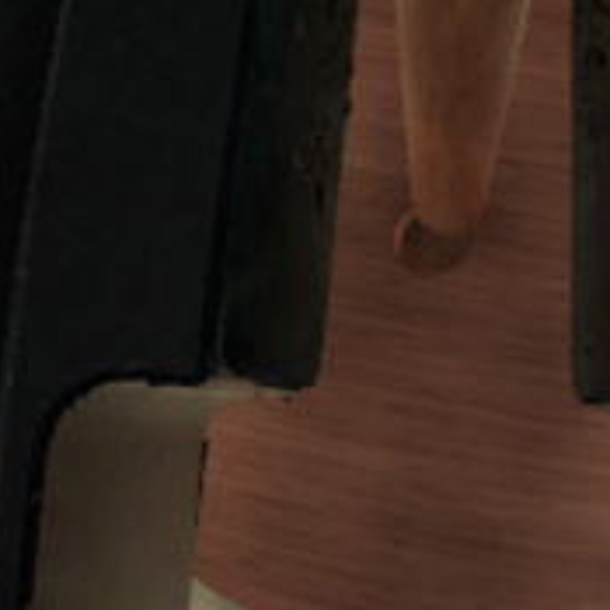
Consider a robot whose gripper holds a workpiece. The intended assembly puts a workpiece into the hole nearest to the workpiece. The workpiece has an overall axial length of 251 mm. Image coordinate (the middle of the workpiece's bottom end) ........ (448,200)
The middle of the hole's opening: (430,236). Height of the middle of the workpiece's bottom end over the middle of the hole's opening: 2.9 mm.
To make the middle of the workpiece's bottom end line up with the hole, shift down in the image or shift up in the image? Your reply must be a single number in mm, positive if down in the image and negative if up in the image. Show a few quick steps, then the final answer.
Bottom at (448,200), hole at (430,236)
Gap along the axis ≈ 2.9 mm
Pushed straight in, it lands at (450,203)
Its miss has a component of 33.1 px up in the image
Scale that way ≈ 5.68 px/mm
Offset = 33.1 / 5.68 = 5.8 mm
Answer: 5.8

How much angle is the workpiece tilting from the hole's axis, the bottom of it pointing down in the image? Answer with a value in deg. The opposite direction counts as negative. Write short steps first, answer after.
Bottom at (448,200)
50 mm back along its center line: (453,128)
If it were straight, that would be at (417,126)
The difference has a component of 2.4 px down in the image
At about 7.47 px/mm, that's 2.4 / 7.47 = 0.3 mm
Its upper end leans asin(0.3 / 50) = 0° that way
Answer: 0

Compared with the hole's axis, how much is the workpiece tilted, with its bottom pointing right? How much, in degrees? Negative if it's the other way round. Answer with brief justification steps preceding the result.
Bottom at (448,200)
50 mm back along its center line: (453,128)
If it were straight, that would be at (417,126)
The difference has a component of 36.0 px right
At about 7.88 px/mm, that's 36.0 / 7.88 = 4.6 mm
Its upper end leans asin(4.6 / 50) = 5° that way, so its bottom points left
Answer: -5

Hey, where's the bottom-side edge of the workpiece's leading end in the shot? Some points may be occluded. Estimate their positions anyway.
(448,234)

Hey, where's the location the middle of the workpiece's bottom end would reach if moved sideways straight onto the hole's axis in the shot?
(428,234)

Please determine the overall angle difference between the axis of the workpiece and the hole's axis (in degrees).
5°
